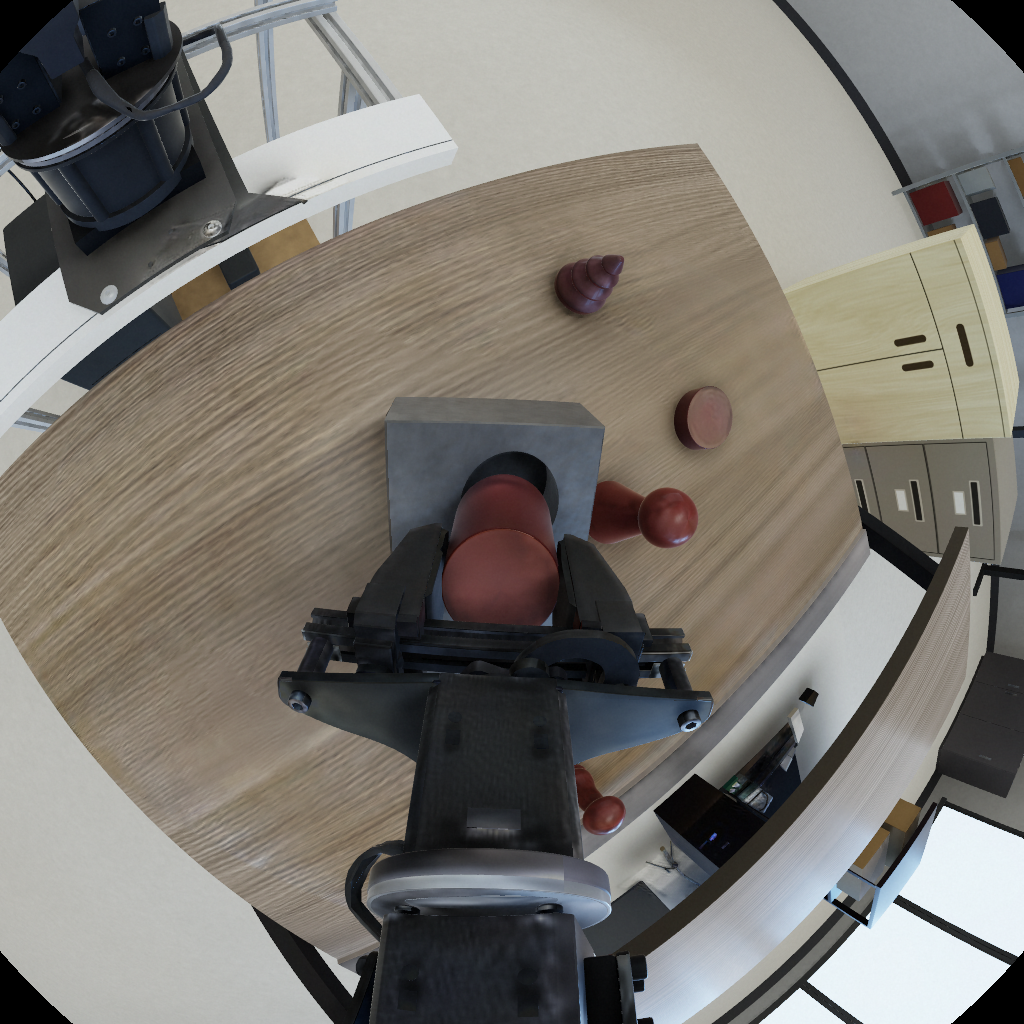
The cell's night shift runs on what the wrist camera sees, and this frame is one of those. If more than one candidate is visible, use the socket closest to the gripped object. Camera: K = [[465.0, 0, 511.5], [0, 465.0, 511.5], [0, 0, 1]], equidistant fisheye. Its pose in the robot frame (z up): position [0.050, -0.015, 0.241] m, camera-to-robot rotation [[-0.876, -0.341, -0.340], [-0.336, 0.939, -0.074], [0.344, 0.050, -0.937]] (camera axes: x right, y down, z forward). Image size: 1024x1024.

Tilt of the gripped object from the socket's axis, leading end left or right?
right

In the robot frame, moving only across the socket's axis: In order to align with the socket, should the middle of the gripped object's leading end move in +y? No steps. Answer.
no

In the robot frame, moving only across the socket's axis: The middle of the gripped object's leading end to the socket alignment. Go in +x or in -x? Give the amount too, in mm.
0.5 mm +x

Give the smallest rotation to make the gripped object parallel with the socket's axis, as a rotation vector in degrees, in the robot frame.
[2, -5, 3]

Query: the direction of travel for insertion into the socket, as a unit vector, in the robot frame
[-0.04, -0.45, -0.89]

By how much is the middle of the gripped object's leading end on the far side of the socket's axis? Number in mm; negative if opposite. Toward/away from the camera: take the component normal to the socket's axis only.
+6.1

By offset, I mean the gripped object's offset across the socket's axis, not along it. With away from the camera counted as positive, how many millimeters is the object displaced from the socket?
6.1 mm

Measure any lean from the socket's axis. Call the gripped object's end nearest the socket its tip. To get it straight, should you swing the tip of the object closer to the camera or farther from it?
closer

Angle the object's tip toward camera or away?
toward

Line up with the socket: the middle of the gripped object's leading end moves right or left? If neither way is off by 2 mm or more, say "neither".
right

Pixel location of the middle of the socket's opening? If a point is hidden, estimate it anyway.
[509, 506]

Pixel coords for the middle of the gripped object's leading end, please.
[502, 525]

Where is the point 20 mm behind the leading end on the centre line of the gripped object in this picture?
[502, 553]

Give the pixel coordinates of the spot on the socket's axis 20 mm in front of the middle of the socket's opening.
[517, 532]

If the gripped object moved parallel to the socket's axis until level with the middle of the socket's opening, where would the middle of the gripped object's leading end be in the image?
[501, 523]

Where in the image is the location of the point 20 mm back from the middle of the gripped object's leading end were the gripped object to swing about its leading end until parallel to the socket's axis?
[508, 554]

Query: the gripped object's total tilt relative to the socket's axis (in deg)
6
